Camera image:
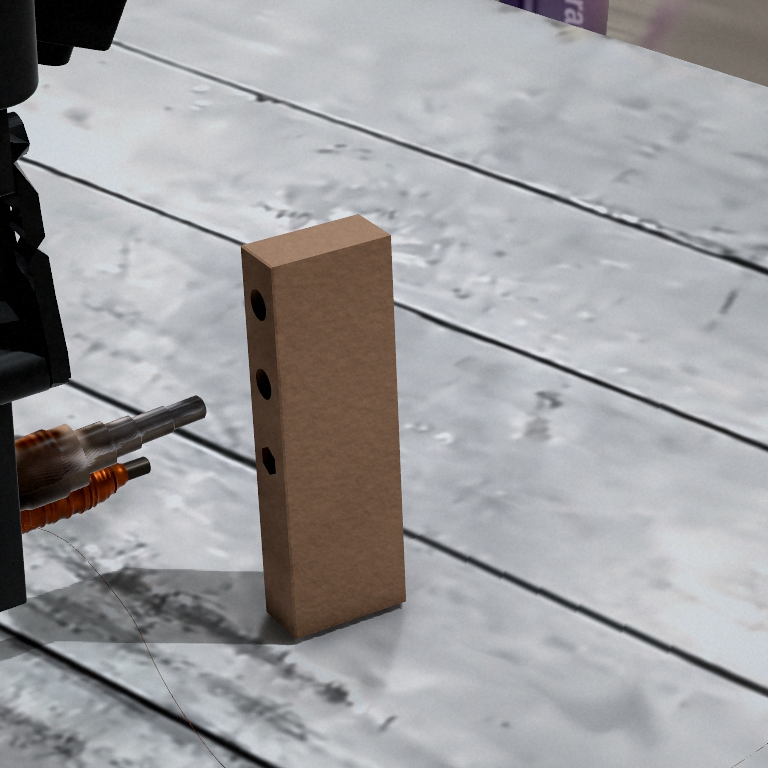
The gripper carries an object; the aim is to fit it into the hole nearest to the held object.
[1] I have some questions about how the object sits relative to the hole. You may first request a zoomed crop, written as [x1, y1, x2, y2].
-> [80, 290, 280, 490]
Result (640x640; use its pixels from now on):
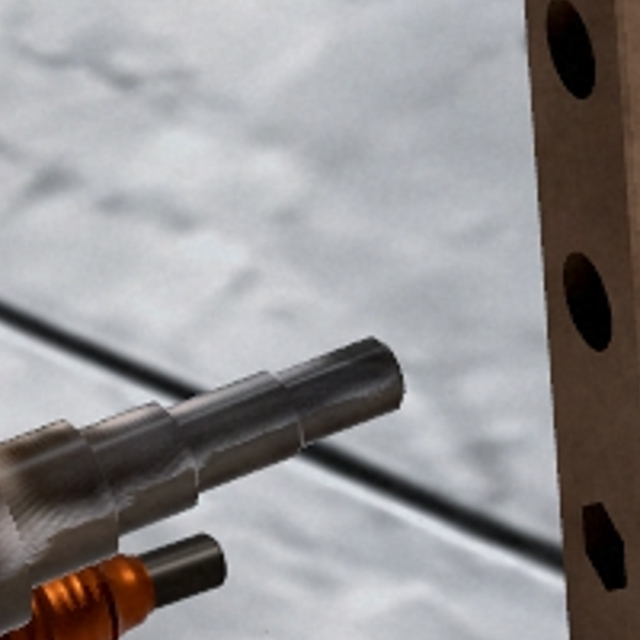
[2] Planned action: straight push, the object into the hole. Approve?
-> Not yet. Tilt the object's tail end 4.5 degrees toward the top of the picture and 4.0 degrees to the near side, pivoting on its leading end. Shift the object 0.0008 m toward the top of the picture and 0.0048 m to the near side. Then guide it straight in.
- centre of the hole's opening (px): (587, 301)
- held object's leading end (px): (391, 370)
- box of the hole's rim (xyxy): [563, 251, 612, 351]
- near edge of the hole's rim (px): (607, 295)
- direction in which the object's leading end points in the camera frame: [0.87, -0.34, 0.37]
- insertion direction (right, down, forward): [0.86, -0.26, 0.43]
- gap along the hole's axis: 0.0144 m
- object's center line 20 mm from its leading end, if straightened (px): (143, 443)
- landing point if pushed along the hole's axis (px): (566, 318)
